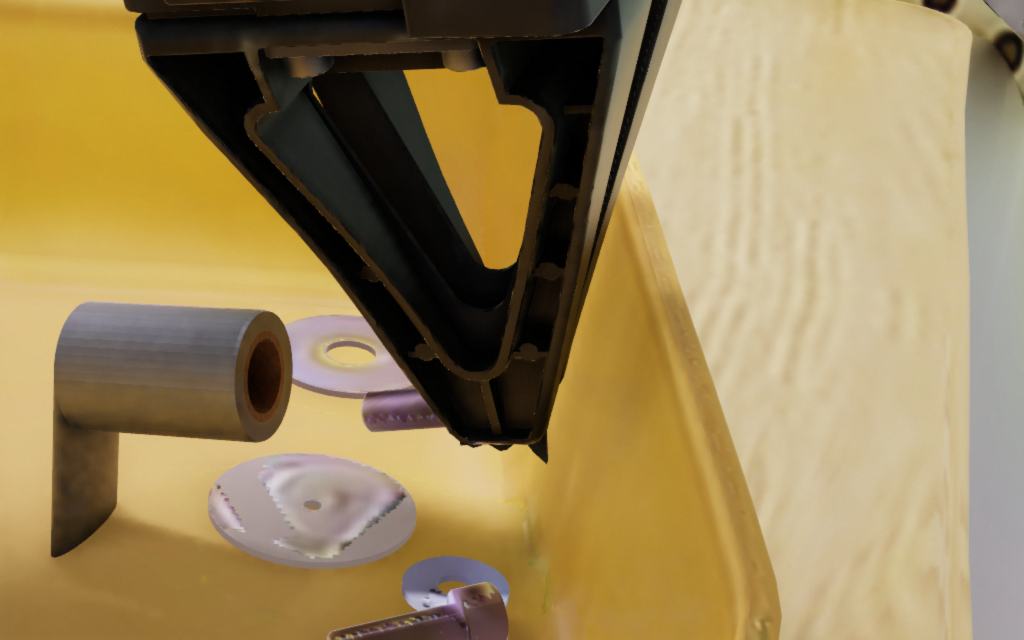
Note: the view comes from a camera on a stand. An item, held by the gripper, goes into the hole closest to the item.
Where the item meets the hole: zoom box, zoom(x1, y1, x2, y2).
zoom(200, 260, 470, 530)
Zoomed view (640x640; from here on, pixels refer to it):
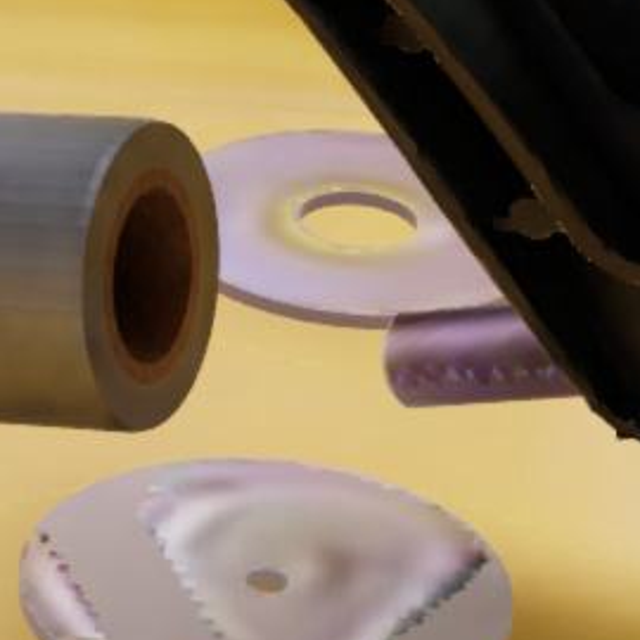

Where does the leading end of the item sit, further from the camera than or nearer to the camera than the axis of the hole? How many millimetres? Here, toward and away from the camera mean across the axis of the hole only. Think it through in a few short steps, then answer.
Leading end at [399, 360], hole at [152, 275]
Gap along the axis ≈ 12.3 mm
Pushed straight in, it lands at [221, 348]
Its miss has a component of 73.3 px further from the camera
Scale that way ≈ 6.91 px/mm
Offset = 73.3 / 6.91 = 10.6 mm
Final answer: 10.6 mm further

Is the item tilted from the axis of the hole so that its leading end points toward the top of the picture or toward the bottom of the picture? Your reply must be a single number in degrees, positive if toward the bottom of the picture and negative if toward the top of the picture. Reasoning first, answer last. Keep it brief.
Leading end at [399, 360]
10 mm back along its center line: [544, 349]
If it were straight, that would be at [547, 370]
The difference has a component of 20.1 px toward the top of the picture
At about 16.08 px/mm, that's 20.1 / 16.08 = 1.3 mm
Its back end leans asin(1.3 / 10) = 7° that way, so its leading end points toward the bottom of the picture
Final answer: 7

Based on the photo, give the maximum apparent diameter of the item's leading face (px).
97

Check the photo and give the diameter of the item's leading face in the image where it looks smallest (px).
42

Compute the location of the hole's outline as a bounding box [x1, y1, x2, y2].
[112, 187, 191, 364]

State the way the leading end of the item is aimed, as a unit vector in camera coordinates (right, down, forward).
[-0.93, 0.08, 0.37]
